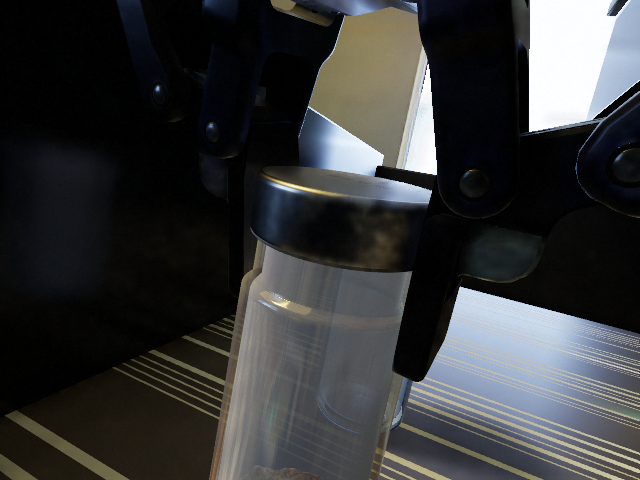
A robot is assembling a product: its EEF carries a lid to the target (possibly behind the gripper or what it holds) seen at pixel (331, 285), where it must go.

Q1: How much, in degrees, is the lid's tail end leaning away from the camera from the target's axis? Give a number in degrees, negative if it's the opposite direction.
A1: -7.6

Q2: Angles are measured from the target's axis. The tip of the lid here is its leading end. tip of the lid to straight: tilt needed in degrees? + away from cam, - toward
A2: -7.6°

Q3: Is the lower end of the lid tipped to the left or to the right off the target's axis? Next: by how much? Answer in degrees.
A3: 1.6° right

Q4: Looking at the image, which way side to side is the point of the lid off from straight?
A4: Right

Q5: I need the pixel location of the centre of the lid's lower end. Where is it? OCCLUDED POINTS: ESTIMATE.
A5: (342, 237)

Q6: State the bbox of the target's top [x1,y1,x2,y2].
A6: [246, 261, 416, 319]

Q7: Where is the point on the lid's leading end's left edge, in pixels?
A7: (253, 222)

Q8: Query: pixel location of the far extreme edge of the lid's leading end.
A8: (346, 218)

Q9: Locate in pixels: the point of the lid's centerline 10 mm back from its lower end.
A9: (349, 196)

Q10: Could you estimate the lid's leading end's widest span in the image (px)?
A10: 188

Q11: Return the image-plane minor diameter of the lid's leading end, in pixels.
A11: 51

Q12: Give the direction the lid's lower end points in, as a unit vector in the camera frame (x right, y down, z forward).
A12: [-0.15, 0.95, 0.28]

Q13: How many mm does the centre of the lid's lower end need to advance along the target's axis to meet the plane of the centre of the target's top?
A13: 12.2 mm

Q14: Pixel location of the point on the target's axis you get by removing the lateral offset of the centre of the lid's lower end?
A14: (340, 236)

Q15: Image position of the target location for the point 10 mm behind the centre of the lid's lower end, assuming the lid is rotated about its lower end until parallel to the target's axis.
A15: (350, 196)

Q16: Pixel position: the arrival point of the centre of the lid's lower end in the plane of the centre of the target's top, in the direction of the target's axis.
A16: (332, 285)
